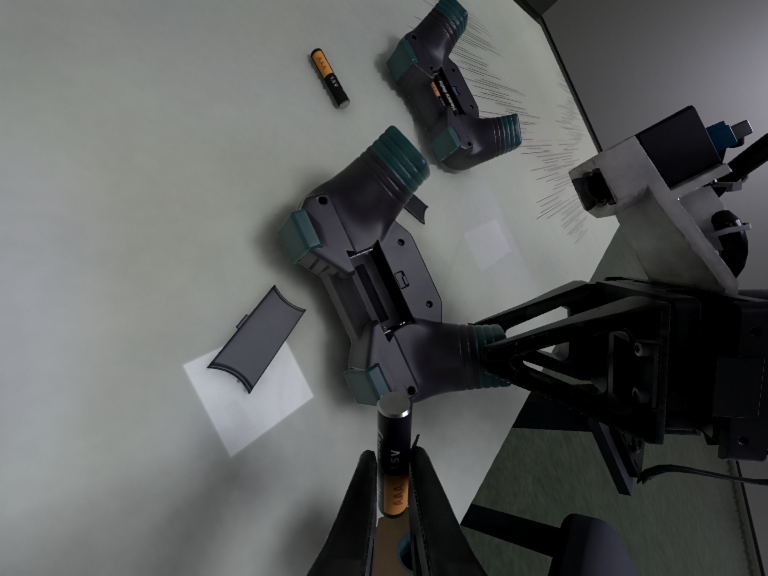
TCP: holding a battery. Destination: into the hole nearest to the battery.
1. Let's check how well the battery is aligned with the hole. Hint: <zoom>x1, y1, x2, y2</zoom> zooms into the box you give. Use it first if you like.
<zoom>270, 336, 510, 576</zoom>
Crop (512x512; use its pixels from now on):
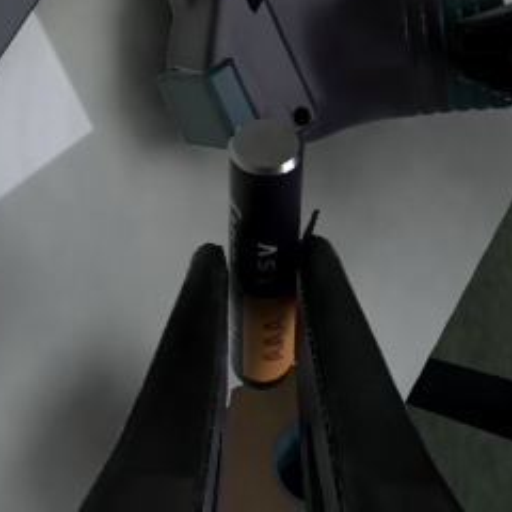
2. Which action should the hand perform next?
Move the battery 8.1 mm right and 3.1 mm to the near side. Then push it straight in.
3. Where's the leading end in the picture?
(261, 361)
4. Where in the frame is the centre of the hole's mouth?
(308, 460)
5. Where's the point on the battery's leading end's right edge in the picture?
(292, 365)
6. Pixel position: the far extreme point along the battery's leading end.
(263, 330)
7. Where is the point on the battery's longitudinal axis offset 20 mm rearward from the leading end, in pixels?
(263, 272)
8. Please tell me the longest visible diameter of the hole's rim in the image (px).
79 px
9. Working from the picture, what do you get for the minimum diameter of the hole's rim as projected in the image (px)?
65 px
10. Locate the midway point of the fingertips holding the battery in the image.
(262, 269)
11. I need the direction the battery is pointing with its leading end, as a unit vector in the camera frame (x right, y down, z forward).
[0.00, 0.93, 0.38]
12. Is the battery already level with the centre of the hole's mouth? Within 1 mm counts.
No
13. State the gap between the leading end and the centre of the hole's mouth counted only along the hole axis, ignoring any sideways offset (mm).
19.5 mm
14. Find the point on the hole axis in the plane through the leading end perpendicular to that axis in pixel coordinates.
(313, 389)
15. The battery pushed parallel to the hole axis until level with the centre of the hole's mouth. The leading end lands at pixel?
(260, 433)
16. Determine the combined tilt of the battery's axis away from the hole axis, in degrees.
2°
